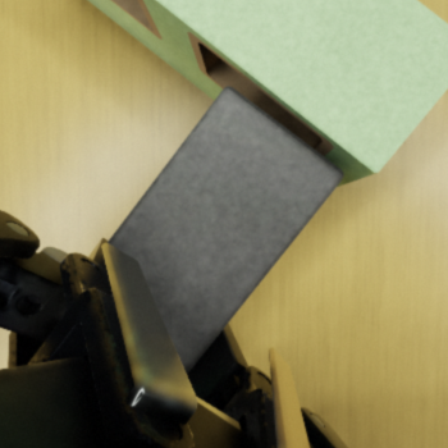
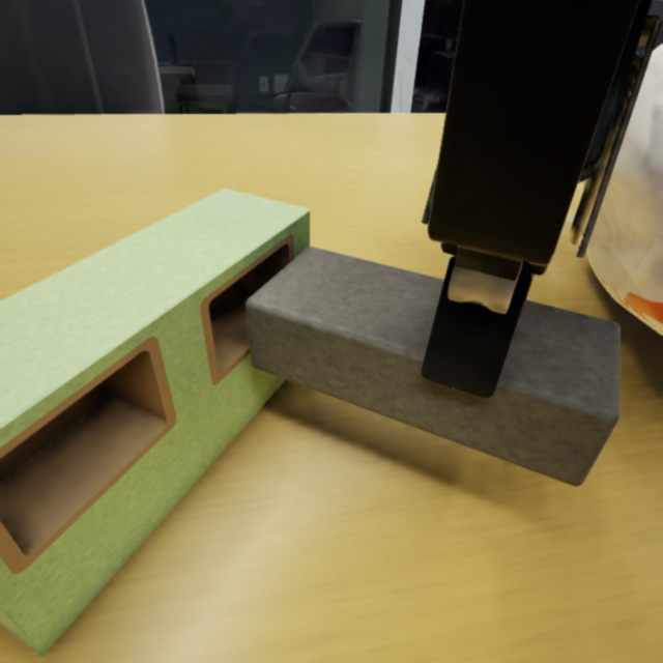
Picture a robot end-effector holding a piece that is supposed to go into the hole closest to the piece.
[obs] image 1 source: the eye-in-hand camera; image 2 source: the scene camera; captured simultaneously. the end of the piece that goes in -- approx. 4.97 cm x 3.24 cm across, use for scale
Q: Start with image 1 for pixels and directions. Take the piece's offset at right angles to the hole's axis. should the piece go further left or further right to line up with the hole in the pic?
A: further left
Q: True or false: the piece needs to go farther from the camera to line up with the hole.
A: False
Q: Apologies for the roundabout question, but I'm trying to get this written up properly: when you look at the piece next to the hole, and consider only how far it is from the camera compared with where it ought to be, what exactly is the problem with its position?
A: It's too far from the camera
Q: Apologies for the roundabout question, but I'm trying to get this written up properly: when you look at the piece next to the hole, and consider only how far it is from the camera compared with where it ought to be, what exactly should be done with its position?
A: Move it closer to the camera
